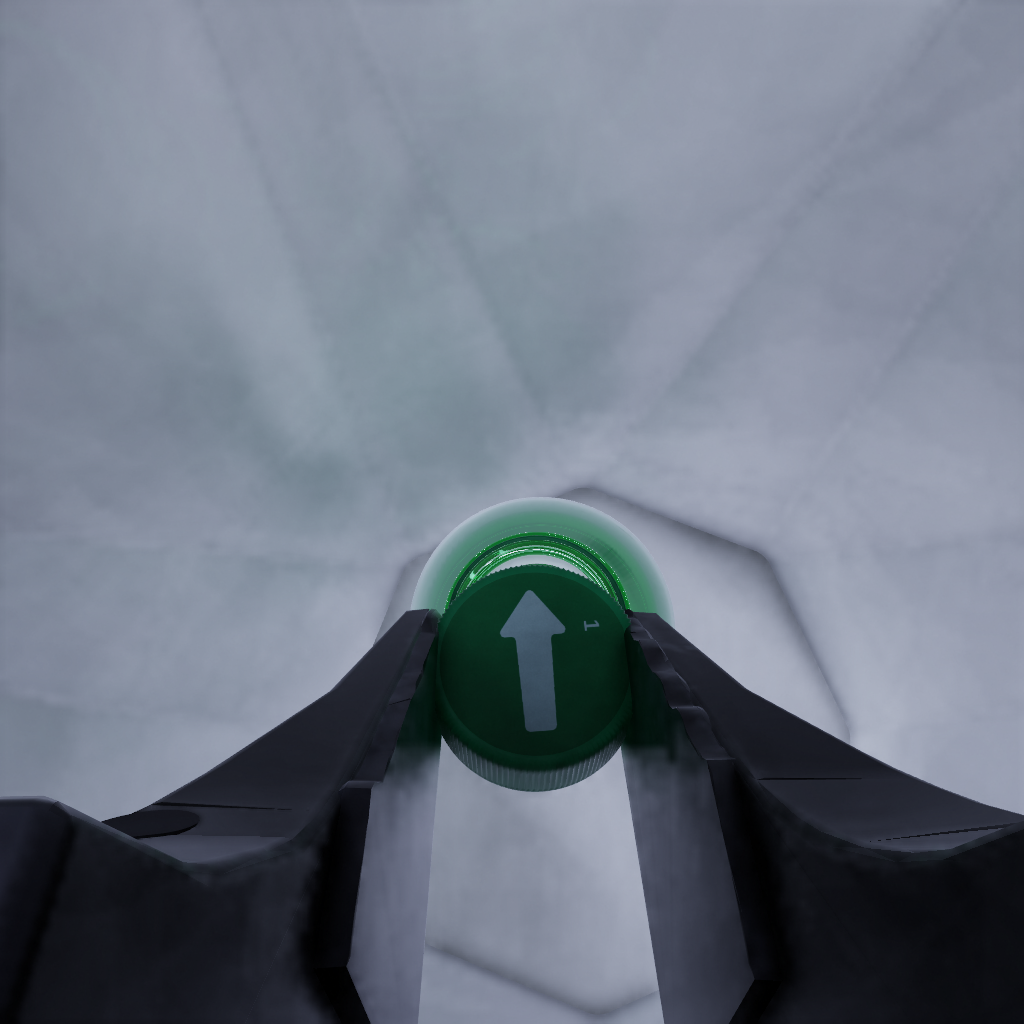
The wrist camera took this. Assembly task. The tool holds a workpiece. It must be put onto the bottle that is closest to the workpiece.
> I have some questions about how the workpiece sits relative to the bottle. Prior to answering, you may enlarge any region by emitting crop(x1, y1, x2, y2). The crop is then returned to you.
crop(240, 430, 720, 910)
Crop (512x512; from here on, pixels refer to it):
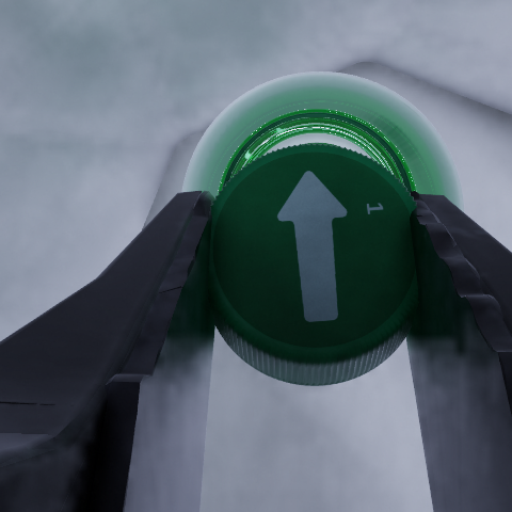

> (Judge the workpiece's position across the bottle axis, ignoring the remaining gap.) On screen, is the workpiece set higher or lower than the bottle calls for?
lower

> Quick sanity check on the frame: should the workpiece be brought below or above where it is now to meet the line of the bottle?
Above

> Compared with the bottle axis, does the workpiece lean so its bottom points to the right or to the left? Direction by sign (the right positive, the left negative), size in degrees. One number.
-2

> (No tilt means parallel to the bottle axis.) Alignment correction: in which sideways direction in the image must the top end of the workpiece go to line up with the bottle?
Left

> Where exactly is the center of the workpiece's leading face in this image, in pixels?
[313, 275]

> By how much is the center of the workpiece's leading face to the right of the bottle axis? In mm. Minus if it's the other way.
-0.3

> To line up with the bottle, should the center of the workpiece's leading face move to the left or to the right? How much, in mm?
Right, 0.3 mm

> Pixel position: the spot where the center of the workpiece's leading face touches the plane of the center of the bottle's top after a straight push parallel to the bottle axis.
[314, 273]

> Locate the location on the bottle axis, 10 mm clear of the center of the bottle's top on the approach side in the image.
[314, 205]

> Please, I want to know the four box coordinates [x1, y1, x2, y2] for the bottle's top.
[231, 122, 400, 293]

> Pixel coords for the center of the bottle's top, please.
[315, 207]

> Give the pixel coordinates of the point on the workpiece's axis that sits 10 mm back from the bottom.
[314, 252]

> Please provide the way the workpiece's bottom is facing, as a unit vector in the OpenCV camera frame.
[0.00, 0.47, 0.88]

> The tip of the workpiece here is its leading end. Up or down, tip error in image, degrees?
Down 20°

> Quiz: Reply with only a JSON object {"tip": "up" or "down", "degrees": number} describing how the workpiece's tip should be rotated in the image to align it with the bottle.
{"tip": "up", "degrees": 20}

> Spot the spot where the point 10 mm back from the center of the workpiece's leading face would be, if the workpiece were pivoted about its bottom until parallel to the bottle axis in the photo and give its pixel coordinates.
[312, 279]

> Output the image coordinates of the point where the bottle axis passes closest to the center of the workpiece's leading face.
[315, 205]
